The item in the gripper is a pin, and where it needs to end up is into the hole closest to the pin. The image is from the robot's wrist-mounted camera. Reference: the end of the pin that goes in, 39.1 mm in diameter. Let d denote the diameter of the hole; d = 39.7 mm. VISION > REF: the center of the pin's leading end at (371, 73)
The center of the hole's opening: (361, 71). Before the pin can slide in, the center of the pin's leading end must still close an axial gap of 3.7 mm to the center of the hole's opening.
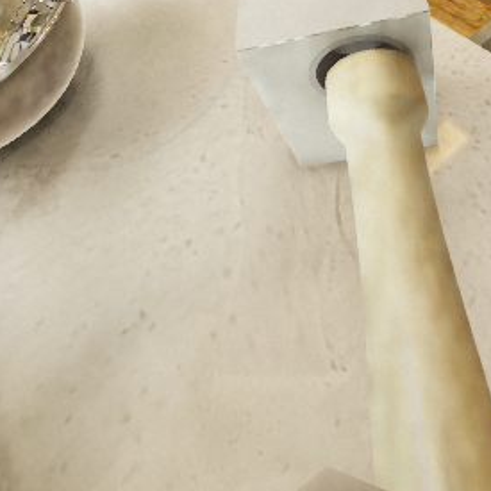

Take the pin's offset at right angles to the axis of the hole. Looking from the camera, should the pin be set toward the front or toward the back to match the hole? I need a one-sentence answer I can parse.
It should be set toward the back.

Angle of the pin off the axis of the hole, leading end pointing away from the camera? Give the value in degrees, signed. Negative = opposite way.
-4

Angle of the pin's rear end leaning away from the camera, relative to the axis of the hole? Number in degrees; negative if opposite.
4

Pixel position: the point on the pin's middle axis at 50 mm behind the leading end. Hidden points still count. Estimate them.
(393, 194)

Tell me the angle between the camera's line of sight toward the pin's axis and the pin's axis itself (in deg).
58°

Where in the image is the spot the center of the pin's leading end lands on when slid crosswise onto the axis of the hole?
(362, 78)

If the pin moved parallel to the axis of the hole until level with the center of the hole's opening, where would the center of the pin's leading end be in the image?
(369, 66)

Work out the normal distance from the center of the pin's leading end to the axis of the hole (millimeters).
4.4 mm
